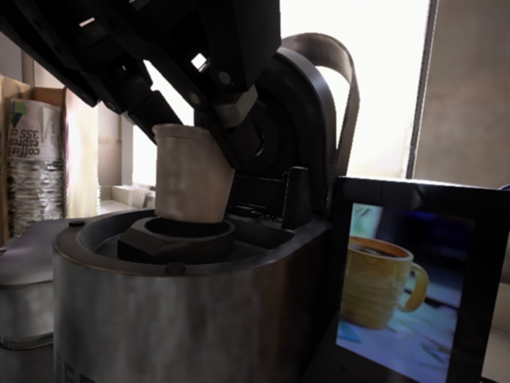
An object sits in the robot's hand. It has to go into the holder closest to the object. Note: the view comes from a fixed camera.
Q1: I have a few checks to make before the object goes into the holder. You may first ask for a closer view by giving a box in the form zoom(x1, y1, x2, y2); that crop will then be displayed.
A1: zoom(100, 90, 280, 270)
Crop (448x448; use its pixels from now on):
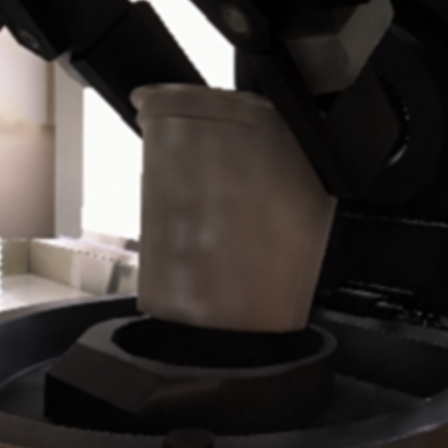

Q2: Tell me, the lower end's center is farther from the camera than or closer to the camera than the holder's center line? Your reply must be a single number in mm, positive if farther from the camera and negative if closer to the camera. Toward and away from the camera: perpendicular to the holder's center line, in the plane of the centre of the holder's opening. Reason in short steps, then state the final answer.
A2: Lower end at (224, 318), holder at (223, 337)
Gap along the axis ≈ 4.1 mm
Pushed straight in, it lands at (223, 336)
Its miss has a component of 0.6 px farther from the camera
Scale that way ≈ 1.16 px/mm
Offset = 0.6 / 1.16 = 0.5 mm
=> 0.5

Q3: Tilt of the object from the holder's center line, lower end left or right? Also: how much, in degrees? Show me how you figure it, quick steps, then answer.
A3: Lower end at (224, 318)
30 mm back along its center line: (243, 185)
If it were straight, that would be at (230, 183)
The difference has a component of 13.7 px right
At about 4.66 px/mm, that's 13.7 / 4.66 = 2.9 mm
Its upper end leans asin(2.9 / 30) = 6° that way, so its lower end points left
=> left, 6°

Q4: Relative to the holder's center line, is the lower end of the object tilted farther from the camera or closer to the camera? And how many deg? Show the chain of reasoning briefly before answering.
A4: If it were straight, the object would be seen about 77° from end-on
It's seen about 83° from end-on
Its upper end leans 83 - 77 = 6° farther from the camera, so its lower end points closer to the camera
=> closer, 6°
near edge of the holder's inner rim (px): (222, 369)
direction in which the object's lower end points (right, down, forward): [-0.14, 0.99, -0.02]
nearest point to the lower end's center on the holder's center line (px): (224, 319)
